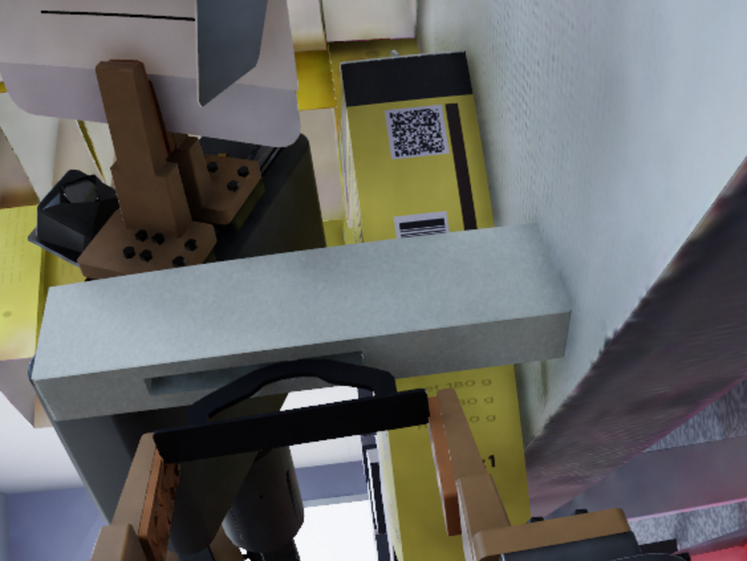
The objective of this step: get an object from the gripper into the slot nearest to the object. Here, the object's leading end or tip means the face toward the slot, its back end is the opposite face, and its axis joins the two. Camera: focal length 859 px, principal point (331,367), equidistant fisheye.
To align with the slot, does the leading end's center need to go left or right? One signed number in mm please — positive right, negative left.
-9.3

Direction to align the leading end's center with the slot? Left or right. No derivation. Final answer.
left

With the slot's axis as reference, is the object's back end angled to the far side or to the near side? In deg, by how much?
12 degrees to the near side

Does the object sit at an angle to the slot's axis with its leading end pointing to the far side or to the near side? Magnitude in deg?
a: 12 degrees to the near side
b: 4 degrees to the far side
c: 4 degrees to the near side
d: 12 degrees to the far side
d

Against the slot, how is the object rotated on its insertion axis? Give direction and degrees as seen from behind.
Anticlockwise 3°

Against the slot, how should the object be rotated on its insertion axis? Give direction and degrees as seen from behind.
Clockwise 3°

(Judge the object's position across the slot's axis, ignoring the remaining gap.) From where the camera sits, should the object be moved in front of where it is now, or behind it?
behind

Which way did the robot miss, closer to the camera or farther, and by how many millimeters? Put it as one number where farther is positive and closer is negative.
-4.9 mm

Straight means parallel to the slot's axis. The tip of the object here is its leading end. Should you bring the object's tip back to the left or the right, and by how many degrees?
The left, 2°
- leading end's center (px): (289,363)
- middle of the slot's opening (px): (253,374)
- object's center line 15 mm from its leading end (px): (290,401)
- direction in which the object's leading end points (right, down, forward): [-0.04, -0.61, 0.79]
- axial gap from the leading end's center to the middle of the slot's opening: 1.2 mm
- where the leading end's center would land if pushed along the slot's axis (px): (289,359)
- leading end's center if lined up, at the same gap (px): (253,377)
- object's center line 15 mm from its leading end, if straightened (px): (293,410)
